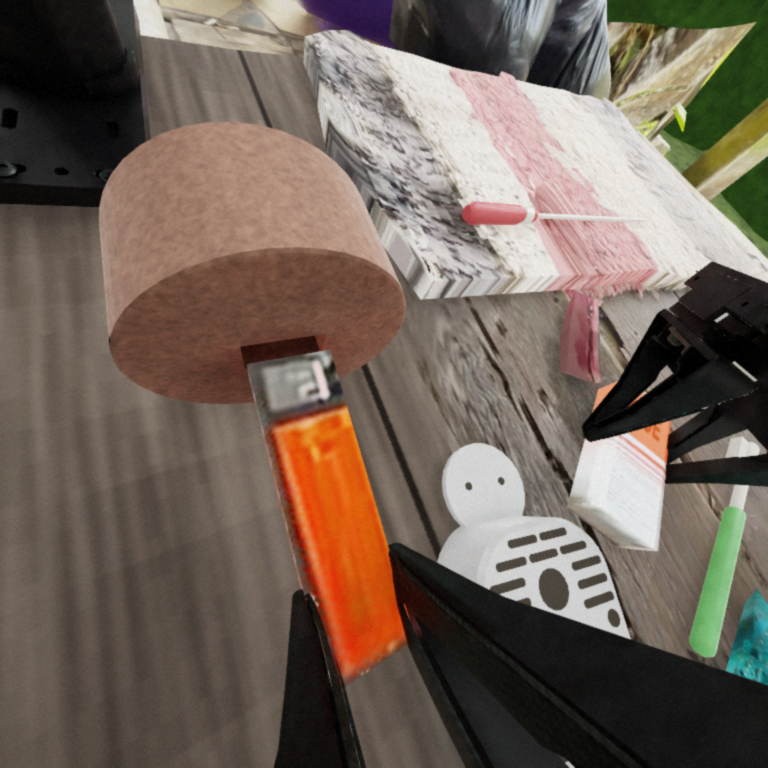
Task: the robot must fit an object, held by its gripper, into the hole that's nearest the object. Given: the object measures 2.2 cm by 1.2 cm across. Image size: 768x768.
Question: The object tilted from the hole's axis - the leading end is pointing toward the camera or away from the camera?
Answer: toward
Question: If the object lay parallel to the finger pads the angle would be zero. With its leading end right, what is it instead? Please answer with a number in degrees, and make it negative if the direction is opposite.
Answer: 1
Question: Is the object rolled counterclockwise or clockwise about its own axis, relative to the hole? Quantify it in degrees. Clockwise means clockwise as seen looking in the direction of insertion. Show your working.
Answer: Across its leading end, its midline runs from (247, 370) to (326, 356)
Matched to the hole, that would run from (247, 371) to (326, 356)
So it's rolled about 2° clockwise
Final answer: clockwise, 2°
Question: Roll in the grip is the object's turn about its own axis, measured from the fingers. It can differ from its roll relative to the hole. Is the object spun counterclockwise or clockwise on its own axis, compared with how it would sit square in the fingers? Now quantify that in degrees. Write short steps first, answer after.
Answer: Across its leading end, its midline runs from (247, 370) to (326, 356)
Square in the fingers, that would run from (247, 371) to (326, 356)
So it's rolled about 1° clockwise
Final answer: clockwise, 1°
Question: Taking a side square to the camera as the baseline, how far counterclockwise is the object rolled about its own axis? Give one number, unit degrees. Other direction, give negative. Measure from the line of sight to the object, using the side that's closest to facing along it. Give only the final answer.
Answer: -9
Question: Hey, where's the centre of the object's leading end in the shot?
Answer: (289, 363)
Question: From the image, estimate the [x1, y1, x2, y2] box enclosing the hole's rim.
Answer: [239, 333, 326, 368]
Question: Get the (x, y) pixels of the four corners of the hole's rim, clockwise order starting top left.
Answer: (239, 346), (326, 333), (321, 355), (245, 368)
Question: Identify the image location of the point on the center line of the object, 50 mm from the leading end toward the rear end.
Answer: (337, 541)
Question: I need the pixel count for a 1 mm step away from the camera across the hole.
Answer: 1.7
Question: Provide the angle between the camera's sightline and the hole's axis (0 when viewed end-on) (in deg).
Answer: 62°
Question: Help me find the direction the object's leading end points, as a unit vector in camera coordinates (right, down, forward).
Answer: [-0.30, -0.94, 0.14]
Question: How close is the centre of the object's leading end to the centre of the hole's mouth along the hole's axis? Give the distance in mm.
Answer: 4.1 mm
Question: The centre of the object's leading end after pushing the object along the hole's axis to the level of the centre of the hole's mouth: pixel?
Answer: (285, 351)
